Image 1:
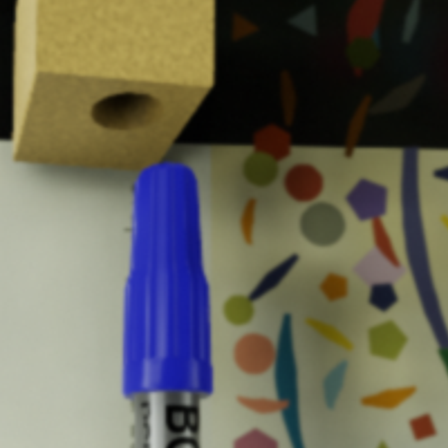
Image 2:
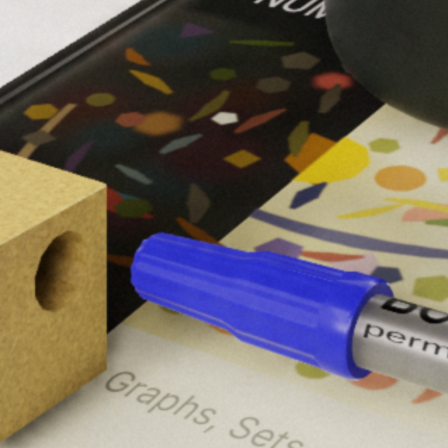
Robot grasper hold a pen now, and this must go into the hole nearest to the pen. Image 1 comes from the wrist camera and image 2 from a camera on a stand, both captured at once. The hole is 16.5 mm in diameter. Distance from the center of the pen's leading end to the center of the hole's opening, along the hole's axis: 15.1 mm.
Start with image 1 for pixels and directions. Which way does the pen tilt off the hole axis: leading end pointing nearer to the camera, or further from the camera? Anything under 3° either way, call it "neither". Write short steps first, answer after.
If it were straight, the pen would be seen about 67° from end-on
It's seen about 65° from end-on
Its back end leans 67 - 65 = 2° nearer to the camera, so its leading end points further from the camera
So: neither
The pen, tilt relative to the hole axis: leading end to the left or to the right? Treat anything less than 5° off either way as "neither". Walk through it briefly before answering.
Leading end at (165, 174)
50 mm back along its center line: (167, 396)
If it were straight, that would be at (163, 397)
The difference has a component of 2.9 px to the right
At about 4.65 px/mm, that's 2.9 / 4.65 = 0.6 mm
Its back end leans asin(0.6 / 50) = 1° that way, so its leading end points to the left
So: neither
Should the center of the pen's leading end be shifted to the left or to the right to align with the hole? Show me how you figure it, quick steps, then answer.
Leading end at (165, 174), hole at (127, 112)
Gap along the axis ≈ 15.1 mm
Pushed straight in, it lands at (166, 108)
Its miss has a component of 39.2 px to the right
Scale that way ≈ 4.49 px/mm
Offset = 39.2 / 4.49 = 8.7 mm
So: left
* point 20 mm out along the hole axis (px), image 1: (126, 198)
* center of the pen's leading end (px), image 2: (148, 264)
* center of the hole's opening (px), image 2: (61, 271)
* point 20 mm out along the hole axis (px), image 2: (143, 300)
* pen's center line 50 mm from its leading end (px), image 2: (370, 330)
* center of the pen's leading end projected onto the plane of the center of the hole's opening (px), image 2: (86, 243)
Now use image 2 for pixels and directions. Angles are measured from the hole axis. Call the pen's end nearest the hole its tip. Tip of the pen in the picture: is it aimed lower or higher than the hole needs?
lower
